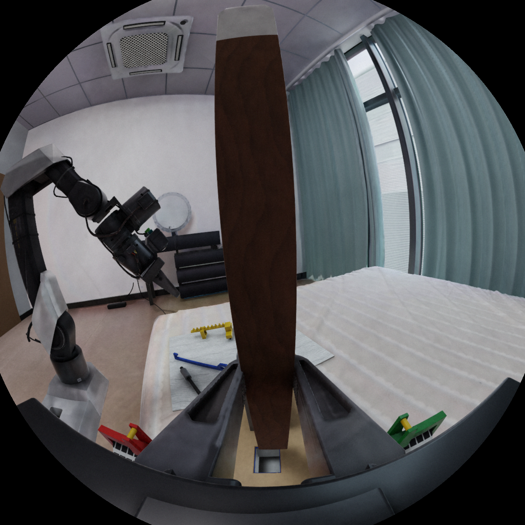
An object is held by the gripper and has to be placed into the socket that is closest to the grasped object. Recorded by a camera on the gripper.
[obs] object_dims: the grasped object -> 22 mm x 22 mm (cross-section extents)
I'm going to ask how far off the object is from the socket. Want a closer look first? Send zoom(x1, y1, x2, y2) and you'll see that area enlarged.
zoom(210, 405, 330, 525)
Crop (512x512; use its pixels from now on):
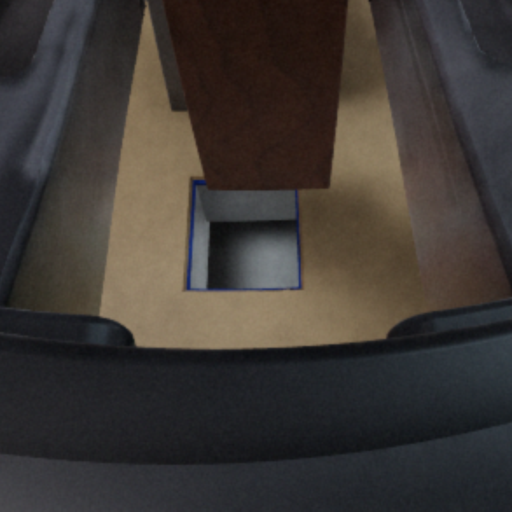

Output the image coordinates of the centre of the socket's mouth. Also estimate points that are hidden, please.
(244, 232)

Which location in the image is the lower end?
(269, 144)

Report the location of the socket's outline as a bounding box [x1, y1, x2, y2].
[183, 174, 303, 290]

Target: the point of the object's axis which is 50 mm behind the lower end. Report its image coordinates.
(261, 29)

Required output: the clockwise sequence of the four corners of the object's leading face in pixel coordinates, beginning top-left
(214, 99), (324, 97), (328, 190), (209, 191)

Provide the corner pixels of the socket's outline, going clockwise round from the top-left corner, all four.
(191, 177), (298, 174), (303, 288), (183, 290)

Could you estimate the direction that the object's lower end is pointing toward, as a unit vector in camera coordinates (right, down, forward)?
[0.06, 0.96, 0.29]

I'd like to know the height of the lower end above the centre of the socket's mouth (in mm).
37.3 mm

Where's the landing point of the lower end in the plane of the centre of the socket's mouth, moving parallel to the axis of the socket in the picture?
(276, 213)

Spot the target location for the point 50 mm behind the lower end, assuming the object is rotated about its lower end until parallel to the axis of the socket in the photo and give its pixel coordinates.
(254, 1)

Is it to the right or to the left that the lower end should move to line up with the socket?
left

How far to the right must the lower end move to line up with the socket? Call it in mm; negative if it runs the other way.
-7.5

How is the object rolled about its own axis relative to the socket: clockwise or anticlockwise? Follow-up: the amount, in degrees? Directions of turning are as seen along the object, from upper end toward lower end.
clockwise, 1.3°

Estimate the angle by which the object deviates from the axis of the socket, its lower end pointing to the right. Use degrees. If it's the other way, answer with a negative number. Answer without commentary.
-0.5

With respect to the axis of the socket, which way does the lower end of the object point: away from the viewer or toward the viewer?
away

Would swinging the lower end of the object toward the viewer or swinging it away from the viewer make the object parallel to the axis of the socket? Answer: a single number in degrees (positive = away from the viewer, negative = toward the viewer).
-6.6

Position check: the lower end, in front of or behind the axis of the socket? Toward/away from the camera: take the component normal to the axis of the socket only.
behind
